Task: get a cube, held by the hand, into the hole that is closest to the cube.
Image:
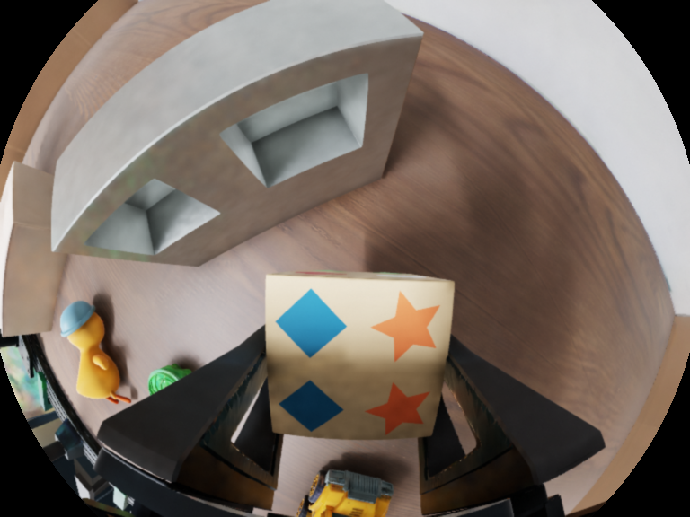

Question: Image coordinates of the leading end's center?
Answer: (359, 273)
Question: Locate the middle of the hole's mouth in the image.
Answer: (306, 138)
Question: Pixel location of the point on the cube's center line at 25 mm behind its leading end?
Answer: (355, 342)
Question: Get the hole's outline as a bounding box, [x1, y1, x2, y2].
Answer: [216, 71, 369, 188]
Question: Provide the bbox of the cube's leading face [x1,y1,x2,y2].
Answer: [265, 268, 456, 279]
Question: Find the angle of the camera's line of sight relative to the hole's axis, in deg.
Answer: 56
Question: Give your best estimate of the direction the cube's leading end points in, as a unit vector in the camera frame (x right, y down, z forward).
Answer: [0.04, -1.00, 0.02]
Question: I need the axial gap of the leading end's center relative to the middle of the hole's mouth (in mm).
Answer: 54.8
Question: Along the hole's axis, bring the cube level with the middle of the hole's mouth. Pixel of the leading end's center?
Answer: (299, 145)
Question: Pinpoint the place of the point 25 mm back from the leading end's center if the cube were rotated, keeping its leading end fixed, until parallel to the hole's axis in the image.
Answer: (388, 337)
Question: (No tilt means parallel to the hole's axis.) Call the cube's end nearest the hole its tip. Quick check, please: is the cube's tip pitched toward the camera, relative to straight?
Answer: Yes
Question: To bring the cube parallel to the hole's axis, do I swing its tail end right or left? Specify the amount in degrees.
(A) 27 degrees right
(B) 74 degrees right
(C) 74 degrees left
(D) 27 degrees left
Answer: A
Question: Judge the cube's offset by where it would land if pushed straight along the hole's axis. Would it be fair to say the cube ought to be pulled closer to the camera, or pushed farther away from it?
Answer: pulled
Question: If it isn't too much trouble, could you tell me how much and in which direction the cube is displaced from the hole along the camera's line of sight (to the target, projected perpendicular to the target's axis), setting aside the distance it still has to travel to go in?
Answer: 2.3 mm away from the camera
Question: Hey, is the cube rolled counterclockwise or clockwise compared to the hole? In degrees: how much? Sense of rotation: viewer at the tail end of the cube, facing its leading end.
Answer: 1 degree counterclockwise
